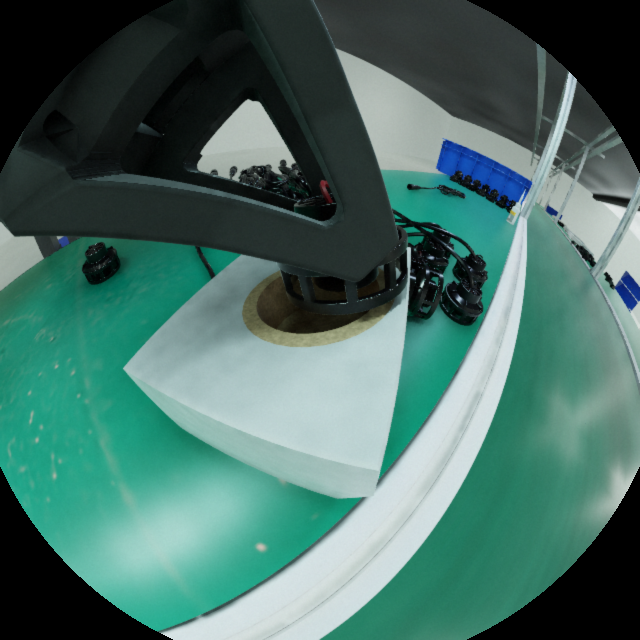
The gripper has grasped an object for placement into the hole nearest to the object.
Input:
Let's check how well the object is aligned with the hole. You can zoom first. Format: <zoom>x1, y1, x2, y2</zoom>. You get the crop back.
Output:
<zoom>140, 80, 490, 430</zoom>
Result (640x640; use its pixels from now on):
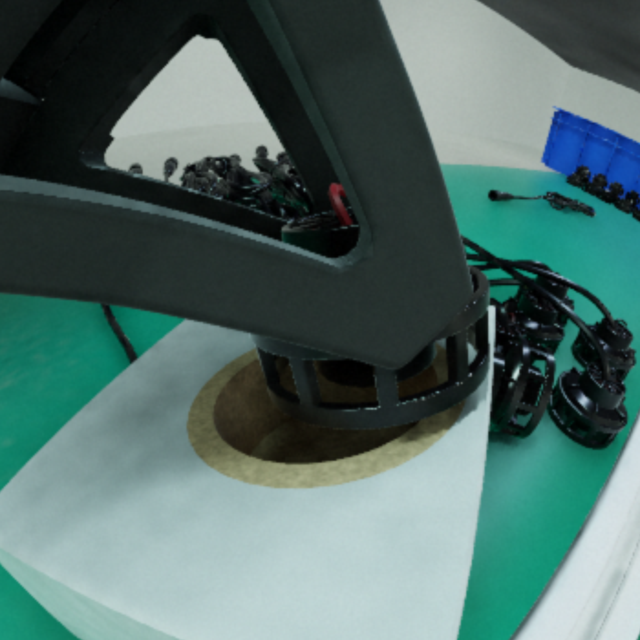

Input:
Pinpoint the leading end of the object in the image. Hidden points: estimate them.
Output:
(377, 364)

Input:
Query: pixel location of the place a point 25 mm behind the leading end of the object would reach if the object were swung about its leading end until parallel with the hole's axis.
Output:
(359, 220)

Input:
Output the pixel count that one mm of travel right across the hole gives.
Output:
5.6

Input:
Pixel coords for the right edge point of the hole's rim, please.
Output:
(435, 370)

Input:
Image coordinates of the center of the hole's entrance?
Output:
(322, 386)

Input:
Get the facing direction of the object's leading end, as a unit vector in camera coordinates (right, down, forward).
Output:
[0.19, 0.79, 0.58]

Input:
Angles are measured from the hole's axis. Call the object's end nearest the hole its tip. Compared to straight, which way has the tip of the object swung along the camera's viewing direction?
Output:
Toward the camera

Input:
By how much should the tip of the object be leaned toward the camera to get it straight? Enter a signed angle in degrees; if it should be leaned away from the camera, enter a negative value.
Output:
-3°

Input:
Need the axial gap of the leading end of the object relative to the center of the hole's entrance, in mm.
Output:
3.2 mm

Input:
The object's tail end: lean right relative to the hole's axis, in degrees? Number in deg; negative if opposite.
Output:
-2

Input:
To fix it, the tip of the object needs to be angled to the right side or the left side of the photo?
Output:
It needs to be angled to the left side.

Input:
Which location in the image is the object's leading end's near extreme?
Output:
(394, 427)
